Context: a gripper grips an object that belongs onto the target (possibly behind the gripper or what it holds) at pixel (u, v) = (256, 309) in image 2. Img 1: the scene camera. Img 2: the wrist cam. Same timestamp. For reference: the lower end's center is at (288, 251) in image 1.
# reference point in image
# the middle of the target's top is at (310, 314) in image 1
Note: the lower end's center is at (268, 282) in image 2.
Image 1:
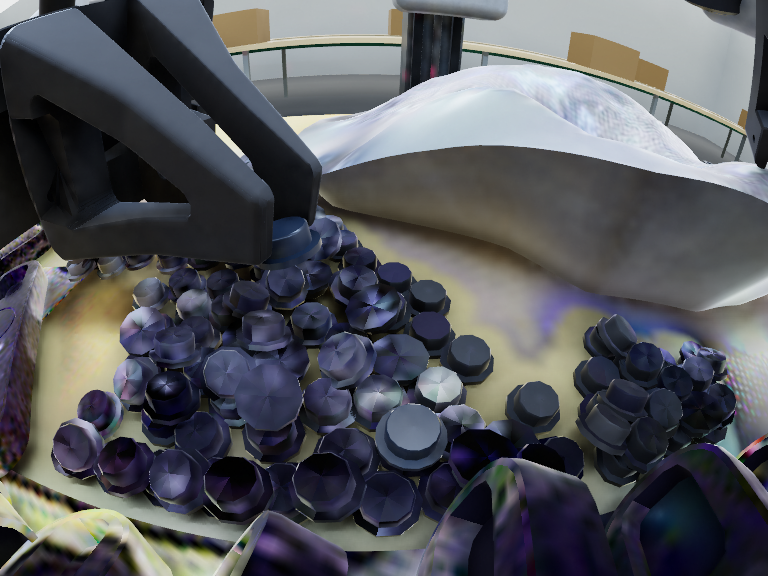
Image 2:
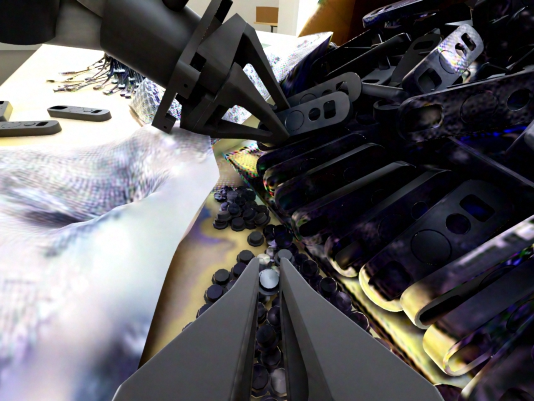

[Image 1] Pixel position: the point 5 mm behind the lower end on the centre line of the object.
(280, 227)
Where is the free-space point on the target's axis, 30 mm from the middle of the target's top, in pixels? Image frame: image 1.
(294, 201)
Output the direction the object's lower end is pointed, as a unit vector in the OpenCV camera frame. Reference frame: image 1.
[0.16, 0.81, 0.56]
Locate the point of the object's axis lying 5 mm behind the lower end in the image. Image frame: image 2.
(269, 278)
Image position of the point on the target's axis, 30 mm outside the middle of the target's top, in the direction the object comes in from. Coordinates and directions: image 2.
(257, 276)
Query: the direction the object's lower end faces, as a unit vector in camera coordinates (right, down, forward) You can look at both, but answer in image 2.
[-0.03, 0.63, 0.77]
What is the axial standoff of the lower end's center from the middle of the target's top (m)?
0.0226 m
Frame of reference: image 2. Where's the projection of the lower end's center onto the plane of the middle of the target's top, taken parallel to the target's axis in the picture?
(266, 306)
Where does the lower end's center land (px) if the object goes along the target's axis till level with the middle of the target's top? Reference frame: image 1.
(302, 332)
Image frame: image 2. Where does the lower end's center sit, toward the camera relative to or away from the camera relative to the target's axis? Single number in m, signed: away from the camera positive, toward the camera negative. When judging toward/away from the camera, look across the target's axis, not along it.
+0.0022
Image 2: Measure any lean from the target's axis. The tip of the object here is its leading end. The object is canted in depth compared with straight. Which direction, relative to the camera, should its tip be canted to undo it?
Toward the camera
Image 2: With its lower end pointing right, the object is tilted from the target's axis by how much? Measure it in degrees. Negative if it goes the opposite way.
0
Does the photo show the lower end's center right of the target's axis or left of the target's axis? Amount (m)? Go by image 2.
right, 0.0055 m
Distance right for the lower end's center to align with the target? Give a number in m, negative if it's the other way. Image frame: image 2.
-0.0055
